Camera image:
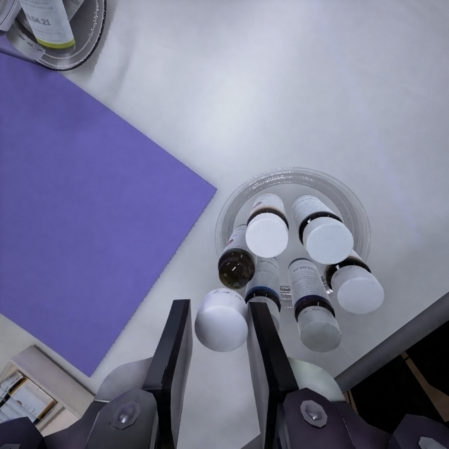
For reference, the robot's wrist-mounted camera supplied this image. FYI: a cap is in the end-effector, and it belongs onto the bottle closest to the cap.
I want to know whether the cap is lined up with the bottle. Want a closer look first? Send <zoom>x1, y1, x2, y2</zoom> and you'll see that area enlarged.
<zoom>150, 230, 280, 360</zoom>
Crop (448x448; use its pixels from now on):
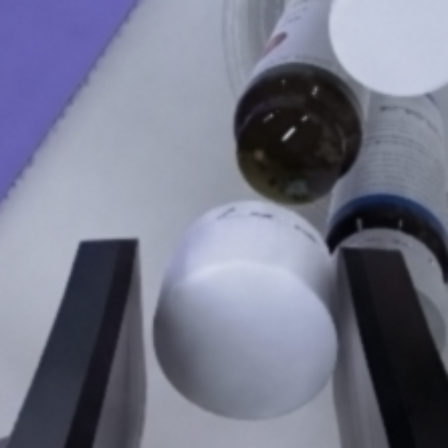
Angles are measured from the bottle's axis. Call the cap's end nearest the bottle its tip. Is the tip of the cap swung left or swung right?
It's swung left.
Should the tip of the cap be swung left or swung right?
It should be swung right.
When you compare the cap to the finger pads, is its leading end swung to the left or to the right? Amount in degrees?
5.2 degrees right
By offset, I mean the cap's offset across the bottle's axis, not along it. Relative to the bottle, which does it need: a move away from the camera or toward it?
away
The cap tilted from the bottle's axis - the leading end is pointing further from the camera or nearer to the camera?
further
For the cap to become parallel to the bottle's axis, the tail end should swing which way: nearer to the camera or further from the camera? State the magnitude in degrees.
4.8 degrees further
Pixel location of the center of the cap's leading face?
x=253, y=270
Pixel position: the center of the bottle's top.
x=288, y=159
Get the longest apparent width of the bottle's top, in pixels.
108
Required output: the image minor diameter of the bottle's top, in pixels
92
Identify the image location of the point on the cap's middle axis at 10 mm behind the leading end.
x=247, y=324
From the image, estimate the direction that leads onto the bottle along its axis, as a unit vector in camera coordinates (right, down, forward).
[0.20, -0.29, 0.94]
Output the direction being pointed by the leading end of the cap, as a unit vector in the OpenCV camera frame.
[0.07, -0.25, 0.97]
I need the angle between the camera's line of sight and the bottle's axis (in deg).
31.8
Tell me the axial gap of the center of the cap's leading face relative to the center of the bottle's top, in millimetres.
31
